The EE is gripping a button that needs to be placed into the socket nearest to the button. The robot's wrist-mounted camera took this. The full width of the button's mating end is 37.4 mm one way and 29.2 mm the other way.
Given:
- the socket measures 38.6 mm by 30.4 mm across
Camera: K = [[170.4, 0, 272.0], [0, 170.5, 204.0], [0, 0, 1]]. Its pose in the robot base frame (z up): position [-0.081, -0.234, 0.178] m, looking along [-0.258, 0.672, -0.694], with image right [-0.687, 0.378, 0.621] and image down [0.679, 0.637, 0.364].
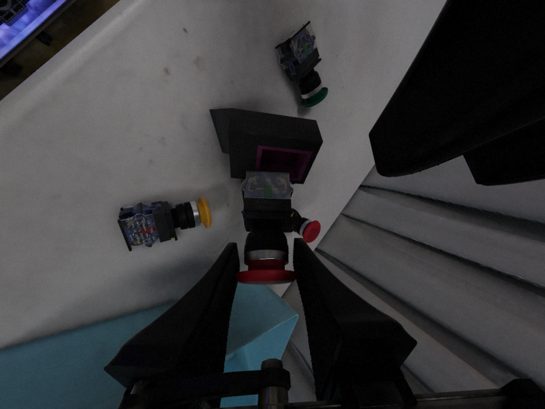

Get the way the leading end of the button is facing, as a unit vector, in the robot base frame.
[-0.72, -0.25, -0.65]
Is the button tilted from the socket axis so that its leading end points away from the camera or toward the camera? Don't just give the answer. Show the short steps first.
If it were straight, the button would be seen about 48° from end-on
It's seen about 54° from end-on
Its rear end leans 54 - 48 = 6° away from the camera, so its leading end points toward the camera
Answer: Toward
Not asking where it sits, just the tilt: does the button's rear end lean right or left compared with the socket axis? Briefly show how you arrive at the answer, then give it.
Leading end at (267, 181)
50 mm back along its center line: (266, 240)
If it were straight, that would be at (268, 237)
The difference has a component of 2.4 px left
At about 1.48 px/mm, that's 2.4 / 1.48 = 1.6 mm
Its rear end leans asin(1.6 / 50) = 2° that way, so its leading end points right
Answer: Left
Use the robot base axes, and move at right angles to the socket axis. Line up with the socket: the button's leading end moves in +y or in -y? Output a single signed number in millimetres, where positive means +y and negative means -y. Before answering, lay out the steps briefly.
Move right ≈ 13.3 mm, along [-0.72, 0.33, 0.62]
Move away from the camera ≈ 3.0 mm, along [0.14, 0.93, -0.34]
y: 13.3 × 0.33 + 3.0 × 0.93 = 7.2 mm
Answer: 7.2
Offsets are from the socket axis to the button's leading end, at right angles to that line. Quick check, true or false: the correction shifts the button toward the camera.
False
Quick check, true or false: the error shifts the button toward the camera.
True
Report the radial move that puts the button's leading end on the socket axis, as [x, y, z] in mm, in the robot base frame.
[-9.1, 7.1, 7.2]
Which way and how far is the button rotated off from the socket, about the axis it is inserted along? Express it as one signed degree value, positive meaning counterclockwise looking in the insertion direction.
+5°
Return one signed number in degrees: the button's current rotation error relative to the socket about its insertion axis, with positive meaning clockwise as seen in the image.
-5
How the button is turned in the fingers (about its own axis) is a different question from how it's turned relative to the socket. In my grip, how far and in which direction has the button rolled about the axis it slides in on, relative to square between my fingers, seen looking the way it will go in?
6° clockwise
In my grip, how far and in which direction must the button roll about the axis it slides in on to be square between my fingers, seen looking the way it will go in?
6° counterclockwise
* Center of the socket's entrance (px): (281, 165)
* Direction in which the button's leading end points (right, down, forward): [-0.01, -0.88, 0.47]
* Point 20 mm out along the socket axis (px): (283, 181)
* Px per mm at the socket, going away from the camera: 0.8
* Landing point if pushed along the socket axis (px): (266, 163)
